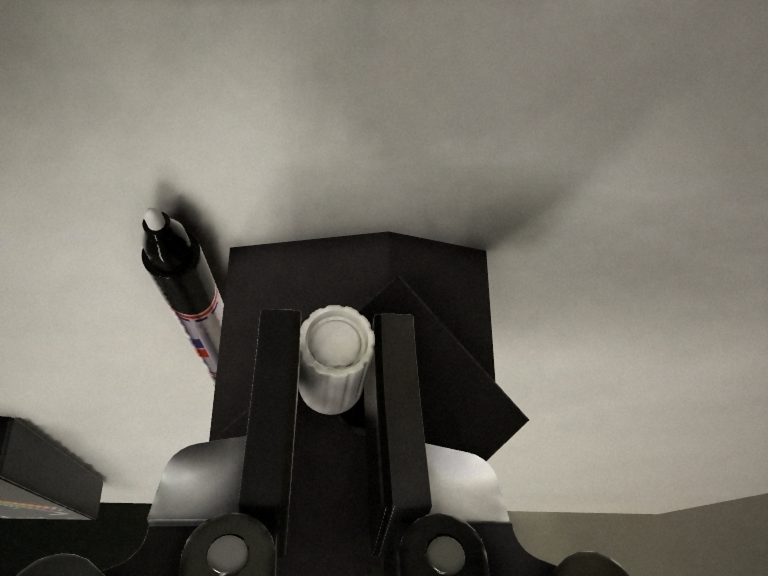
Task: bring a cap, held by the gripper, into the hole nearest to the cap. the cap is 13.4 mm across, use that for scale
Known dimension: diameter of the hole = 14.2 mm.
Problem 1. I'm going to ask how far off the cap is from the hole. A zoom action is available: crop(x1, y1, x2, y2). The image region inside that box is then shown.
crop(210, 250, 470, 510)
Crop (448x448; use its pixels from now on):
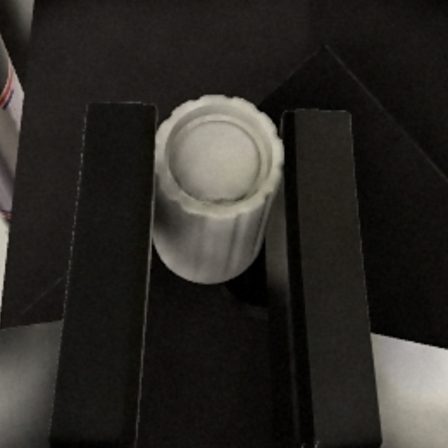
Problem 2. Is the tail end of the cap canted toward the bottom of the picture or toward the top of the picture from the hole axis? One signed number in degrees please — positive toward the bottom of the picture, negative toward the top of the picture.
-16
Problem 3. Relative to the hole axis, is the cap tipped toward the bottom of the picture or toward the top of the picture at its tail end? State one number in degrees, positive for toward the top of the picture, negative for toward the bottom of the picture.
16
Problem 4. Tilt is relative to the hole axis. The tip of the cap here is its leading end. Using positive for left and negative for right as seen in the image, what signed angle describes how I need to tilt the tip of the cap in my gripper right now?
-3°
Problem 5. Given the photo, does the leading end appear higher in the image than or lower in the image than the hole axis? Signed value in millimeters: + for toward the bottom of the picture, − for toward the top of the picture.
-4.0
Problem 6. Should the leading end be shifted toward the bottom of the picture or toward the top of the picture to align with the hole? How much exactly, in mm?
down, 4.0 mm
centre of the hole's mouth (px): [272, 261]
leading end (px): [208, 228]
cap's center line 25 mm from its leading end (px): [217, 162]
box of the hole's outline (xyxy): [214, 202, 330, 319]
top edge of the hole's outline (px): [272, 202]
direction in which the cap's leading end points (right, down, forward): [-0.11, 0.39, 0.91]
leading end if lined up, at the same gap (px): [273, 262]
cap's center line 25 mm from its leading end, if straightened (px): [205, 234]
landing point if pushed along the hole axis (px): [208, 228]
